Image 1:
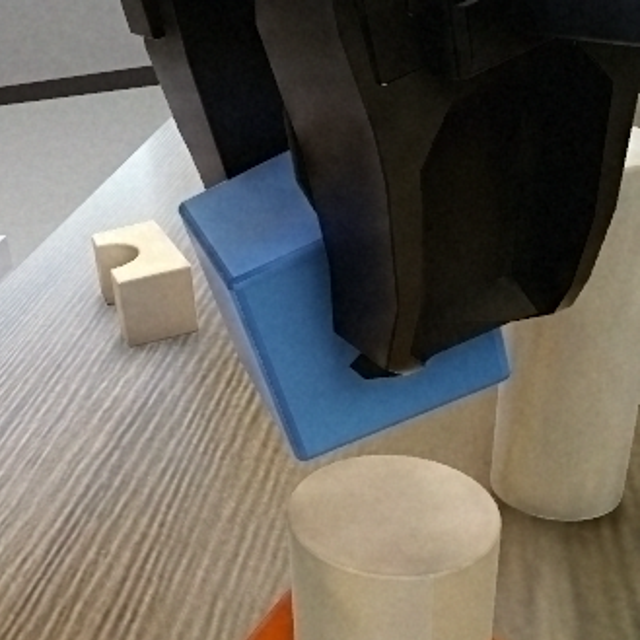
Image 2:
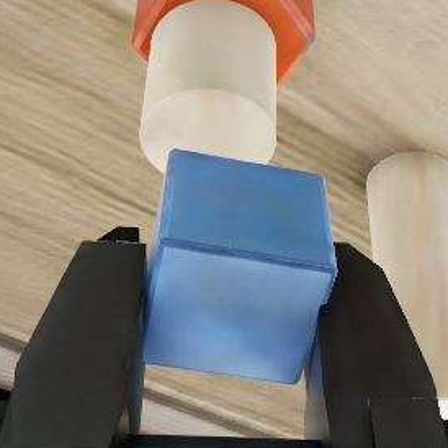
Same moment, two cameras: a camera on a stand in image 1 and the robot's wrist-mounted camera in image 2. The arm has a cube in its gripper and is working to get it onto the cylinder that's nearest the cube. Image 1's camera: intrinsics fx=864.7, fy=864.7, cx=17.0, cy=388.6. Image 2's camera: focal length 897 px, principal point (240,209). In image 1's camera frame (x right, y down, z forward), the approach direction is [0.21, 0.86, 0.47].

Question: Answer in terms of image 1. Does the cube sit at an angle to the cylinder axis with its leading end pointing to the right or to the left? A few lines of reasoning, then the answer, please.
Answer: Leading end at (360,368)
20 mm back along its center line: (320,249)
If it were straight, that would be at (356,234)
The difference has a component of 35.6 px to the left
At about 8.21 px/mm, that's 35.6 / 8.21 = 4.3 mm
Its back end leans asin(4.3 / 20) = 12° that way, so its leading end points to the right
Final answer: right

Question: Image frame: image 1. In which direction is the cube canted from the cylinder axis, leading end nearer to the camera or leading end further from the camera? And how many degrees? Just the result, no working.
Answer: 8 degrees further

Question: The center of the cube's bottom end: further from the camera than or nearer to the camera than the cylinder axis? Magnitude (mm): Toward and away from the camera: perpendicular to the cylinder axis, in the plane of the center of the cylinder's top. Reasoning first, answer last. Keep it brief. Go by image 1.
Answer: Image 1: leading end at (360,368), cylinder at (389,508)
Image 2: leading end at (233,218), cylinder at (208,142)
Let g be the gap along the axis, d the offset away from image 1's camera, and s the offset to the right in image 1
s ≈ -3.5 mm
In image 1 it looks 19.4 mm out along the axis: 0.79 g + 0.62 d + 0.01 s = 19.4
In image 2 it looks 5.6 mm across the axis (right is positive): 0.87 d - 0.49 s = 5.6
Solving: g = 21.1 mm, d = 4.5 mm
Final answer: 4.5 mm further

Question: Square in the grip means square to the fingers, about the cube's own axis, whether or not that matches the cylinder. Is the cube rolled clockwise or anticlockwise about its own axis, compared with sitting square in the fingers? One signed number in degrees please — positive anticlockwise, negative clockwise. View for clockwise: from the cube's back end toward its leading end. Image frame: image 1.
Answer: -9
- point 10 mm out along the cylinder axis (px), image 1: (388,452)
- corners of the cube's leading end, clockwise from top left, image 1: (238,359), (410,284), (517,380), (300,468)
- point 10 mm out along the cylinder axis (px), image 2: (206,177)
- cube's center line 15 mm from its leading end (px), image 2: (233,267)
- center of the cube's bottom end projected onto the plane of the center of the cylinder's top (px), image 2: (234,140)
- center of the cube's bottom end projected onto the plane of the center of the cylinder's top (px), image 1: (363,489)
